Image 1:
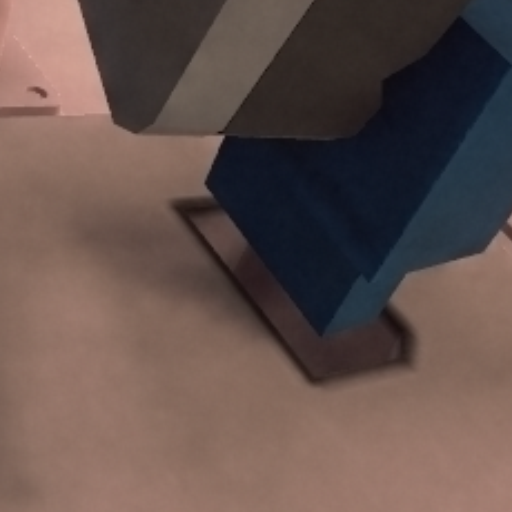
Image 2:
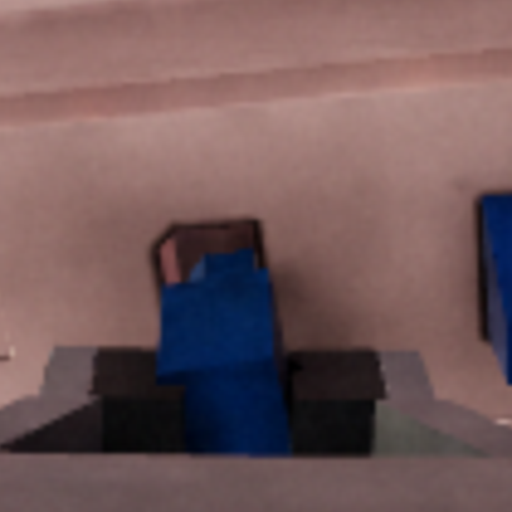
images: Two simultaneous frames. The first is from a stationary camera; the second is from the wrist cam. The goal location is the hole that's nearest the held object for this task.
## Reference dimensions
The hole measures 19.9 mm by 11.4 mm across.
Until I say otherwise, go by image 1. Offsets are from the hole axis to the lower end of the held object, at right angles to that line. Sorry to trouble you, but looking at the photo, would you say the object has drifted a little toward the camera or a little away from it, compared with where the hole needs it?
toward
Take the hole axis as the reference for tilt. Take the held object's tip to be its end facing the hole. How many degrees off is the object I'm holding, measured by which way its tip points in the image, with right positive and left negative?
-3°
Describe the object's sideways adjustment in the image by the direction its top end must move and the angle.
Left, 3°
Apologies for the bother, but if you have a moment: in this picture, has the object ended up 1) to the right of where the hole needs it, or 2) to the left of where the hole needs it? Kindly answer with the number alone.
2
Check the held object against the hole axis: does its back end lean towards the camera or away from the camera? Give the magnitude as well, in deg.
5° towards
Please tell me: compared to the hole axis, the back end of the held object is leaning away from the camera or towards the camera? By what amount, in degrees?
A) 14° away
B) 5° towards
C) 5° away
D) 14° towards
B
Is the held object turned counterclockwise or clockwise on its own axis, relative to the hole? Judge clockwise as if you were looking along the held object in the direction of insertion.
Counterclockwise
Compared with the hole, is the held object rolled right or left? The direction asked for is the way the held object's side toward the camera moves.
Right
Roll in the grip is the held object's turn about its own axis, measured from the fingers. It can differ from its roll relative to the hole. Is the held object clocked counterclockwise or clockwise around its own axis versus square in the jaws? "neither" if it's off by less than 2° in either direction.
Counterclockwise
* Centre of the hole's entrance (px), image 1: (299,277)
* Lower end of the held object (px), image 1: (296,248)
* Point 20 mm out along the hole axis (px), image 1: (403,67)
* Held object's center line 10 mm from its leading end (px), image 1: (351,152)
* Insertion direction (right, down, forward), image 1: [-0.32, 0.74, 0.59]
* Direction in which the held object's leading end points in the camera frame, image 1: [-0.35, 0.67, 0.66]
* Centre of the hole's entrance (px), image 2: (214,297)
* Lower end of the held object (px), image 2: (232,312)
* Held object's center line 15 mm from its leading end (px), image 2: (234,385)
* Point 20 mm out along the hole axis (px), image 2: (212,406)
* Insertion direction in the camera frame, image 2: [-0.03, -0.59, 0.81]
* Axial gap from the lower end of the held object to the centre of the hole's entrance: 4 mm
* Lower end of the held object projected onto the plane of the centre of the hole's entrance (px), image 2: (232,294)
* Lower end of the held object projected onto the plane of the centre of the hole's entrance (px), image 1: (280,282)
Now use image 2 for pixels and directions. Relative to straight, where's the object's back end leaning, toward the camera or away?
It's leaning toward the camera.
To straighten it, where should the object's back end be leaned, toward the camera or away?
It should be leaned away from the camera.
